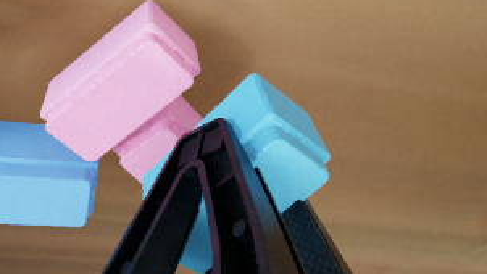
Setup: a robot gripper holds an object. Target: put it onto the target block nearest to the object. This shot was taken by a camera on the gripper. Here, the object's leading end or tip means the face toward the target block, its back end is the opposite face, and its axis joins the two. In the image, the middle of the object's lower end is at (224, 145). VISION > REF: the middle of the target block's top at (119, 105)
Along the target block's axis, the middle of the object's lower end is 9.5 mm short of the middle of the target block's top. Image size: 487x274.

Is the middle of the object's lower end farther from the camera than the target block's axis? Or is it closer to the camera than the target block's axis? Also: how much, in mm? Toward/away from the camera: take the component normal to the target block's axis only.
Farther, 8.9 mm
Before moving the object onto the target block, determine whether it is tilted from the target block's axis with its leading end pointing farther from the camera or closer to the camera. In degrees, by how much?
Closer, 1 deg
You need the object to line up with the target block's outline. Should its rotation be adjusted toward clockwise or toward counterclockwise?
It should be adjusted toward clockwise.
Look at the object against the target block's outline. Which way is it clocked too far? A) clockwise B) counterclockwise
B
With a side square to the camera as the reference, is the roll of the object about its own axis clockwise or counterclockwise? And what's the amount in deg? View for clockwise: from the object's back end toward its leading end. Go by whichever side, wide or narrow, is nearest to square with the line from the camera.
Counterclockwise, 34 deg
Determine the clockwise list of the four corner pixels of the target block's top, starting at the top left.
(40, 128), (151, 37), (198, 82), (91, 165)
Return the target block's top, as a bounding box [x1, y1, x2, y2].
[40, 37, 198, 165]
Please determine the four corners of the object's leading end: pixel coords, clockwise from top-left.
(140, 178), (253, 70), (308, 113), (198, 211)
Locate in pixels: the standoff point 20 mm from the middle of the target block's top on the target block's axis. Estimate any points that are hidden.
(115, 160)
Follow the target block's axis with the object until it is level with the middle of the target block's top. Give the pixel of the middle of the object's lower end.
(218, 121)
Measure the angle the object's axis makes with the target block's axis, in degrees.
1 deg
